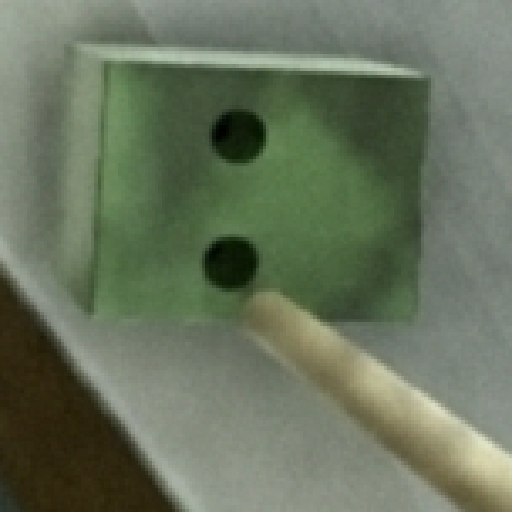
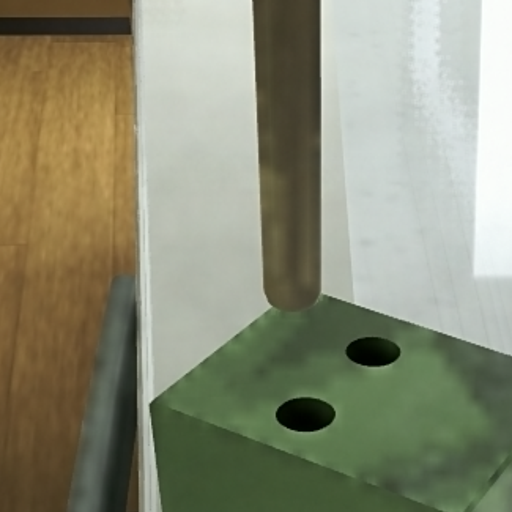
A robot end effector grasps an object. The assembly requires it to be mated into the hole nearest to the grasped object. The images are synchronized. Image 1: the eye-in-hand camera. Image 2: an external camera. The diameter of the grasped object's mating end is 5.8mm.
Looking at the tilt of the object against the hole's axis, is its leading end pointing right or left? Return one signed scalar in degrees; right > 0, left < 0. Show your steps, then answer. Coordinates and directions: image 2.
Leading end at x=292, y=302
20 mm back along its center line: x=289, y=112
If it were straight, that would be at x=287, y=112
The difference has a component of 2.2 px right
At about 11.1 px/mm, that's 2.2 / 11.1 = 0.2 mm
Its back end leans asin(0.2 / 20) = 1° that way, so its leading end points left
Final answer: -1
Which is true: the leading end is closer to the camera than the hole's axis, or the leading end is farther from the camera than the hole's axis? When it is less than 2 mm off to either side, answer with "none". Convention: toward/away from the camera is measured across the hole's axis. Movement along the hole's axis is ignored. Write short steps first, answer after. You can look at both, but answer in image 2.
Leading end at x=292, y=302, hole at x=305, y=414
Gap along the axis ≈ 16.8 mm
Pushed straight in, it lands at x=296, y=434
Its miss has a component of 20.1 px closer to the camera
Scale that way ≈ 5.36 px/mm
Offset = 20.1 / 5.36 = 3.8 mm
Final answer: Closer
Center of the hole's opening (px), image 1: x=231, y=263
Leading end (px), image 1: x=263, y=314
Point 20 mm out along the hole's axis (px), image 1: x=260, y=285
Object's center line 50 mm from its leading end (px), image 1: x=361, y=385
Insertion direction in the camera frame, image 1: [-0.33, -0.04, 0.94]
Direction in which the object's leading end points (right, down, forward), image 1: [-0.34, -0.03, 0.94]
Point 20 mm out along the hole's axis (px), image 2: x=302, y=256
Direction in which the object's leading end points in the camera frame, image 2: [-0.08, 0.77, 0.63]
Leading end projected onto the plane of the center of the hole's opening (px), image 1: x=238, y=294
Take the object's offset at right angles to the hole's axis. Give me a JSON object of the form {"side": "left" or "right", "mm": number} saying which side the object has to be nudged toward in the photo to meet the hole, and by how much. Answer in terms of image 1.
{"side": "left", "mm": 0.9}
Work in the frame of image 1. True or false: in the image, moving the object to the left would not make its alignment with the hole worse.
True
